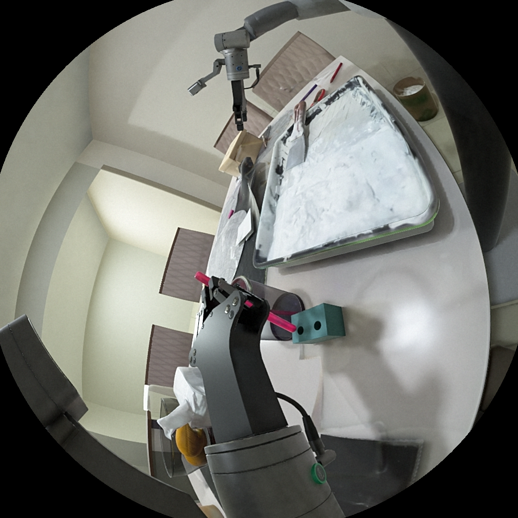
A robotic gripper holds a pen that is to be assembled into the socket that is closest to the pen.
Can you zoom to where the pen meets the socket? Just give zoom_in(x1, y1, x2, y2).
zoom_in(230, 290, 330, 390)
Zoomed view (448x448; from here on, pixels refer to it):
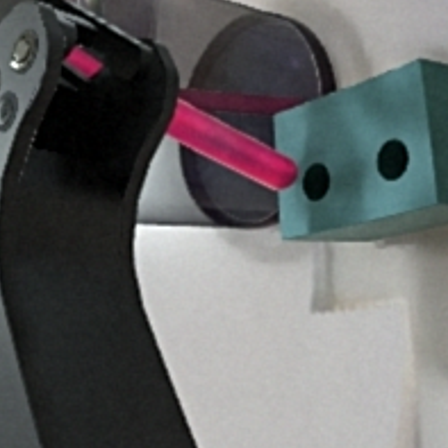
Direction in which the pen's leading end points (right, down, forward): [0.82, 0.53, 0.23]
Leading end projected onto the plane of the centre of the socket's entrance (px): (308, 178)
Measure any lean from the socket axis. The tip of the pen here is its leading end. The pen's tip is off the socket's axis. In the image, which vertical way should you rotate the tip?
Up
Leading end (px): (289, 177)
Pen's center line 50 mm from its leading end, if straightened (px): (135, 159)
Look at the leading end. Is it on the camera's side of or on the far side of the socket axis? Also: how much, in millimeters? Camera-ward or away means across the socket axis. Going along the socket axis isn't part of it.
Far side, 3.0 mm
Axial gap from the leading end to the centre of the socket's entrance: 7.4 mm
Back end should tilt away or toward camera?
toward
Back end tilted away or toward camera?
away
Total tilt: 19°
